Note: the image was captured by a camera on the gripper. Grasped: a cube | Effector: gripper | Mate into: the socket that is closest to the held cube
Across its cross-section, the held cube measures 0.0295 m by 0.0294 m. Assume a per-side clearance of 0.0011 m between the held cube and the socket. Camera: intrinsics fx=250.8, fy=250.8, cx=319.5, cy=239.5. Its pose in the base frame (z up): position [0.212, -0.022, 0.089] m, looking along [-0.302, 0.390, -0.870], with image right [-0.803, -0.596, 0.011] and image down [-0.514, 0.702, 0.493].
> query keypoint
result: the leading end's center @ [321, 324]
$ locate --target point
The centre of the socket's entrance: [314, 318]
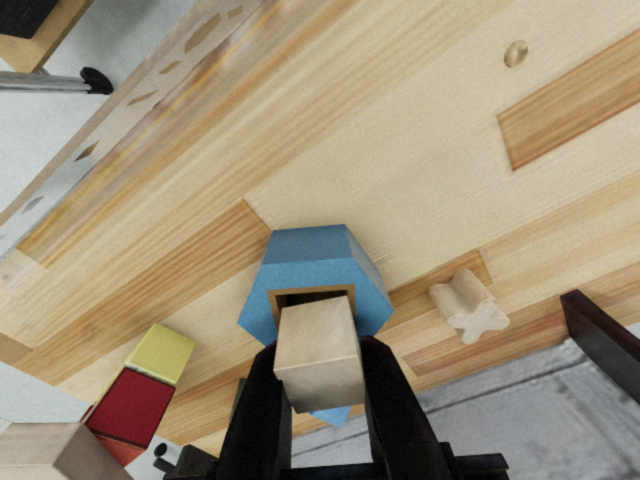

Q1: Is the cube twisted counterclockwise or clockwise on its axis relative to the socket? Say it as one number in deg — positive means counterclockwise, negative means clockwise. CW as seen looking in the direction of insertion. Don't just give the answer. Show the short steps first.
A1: Across its leading end, its midline runs from [291, 329] to [352, 318]
Matched to the socket, that would run from [290, 326] to [353, 321]
So it's rolled about 8° counterclockwise
Answer: 8
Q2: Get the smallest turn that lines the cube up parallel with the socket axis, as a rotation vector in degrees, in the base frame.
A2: [-1, 1, 0]
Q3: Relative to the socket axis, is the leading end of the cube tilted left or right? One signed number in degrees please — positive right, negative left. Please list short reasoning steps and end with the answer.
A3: Leading end at [321, 324]
20 mm back along its center line: [323, 363]
If it were straight, that would be at [322, 363]
The difference has a component of 0.8 px right
At about 2.53 px/mm, that's 0.8 / 2.53 = 0.3 mm
Its tail end leans asin(0.3 / 20) = 1° that way, so its leading end points left
Answer: -1
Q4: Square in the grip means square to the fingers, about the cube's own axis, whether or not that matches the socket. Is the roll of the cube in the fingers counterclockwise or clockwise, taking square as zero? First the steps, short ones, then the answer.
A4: Across its leading end, its midline runs from [291, 329] to [352, 318]
Square in the fingers, that would run from [290, 326] to [353, 321]
So it's rolled about 8° counterclockwise
Answer: Counterclockwise
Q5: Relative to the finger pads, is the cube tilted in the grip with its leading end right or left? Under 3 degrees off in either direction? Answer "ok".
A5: ok
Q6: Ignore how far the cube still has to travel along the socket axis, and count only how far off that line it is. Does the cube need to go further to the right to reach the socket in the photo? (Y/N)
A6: N
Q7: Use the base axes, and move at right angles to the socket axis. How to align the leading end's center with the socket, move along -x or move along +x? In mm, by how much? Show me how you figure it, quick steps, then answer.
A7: Move right ≈ -3.1 mm, along [-0.80, -0.60, 0.00]
Move to the far side ≈ -3.0 mm, along [-0.60, 0.80, 0.00]
x: -3.1 × -0.8 + -3.0 × -0.6 = 4.3 mm
Answer: 4.3 mm +x
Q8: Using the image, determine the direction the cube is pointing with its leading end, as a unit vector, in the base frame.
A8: [0.01, 0.01, -1.00]
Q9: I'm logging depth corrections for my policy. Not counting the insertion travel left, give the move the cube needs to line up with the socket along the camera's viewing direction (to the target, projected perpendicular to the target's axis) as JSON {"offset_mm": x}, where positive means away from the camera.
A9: {"offset_mm": -3.0}
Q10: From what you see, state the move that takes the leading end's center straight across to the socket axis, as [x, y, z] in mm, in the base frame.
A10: [4.3, -0.6, 0.0]
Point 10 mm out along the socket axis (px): [314, 336]
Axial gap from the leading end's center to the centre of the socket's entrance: 0.5 mm
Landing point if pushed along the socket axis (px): [321, 323]
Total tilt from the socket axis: 1 degree
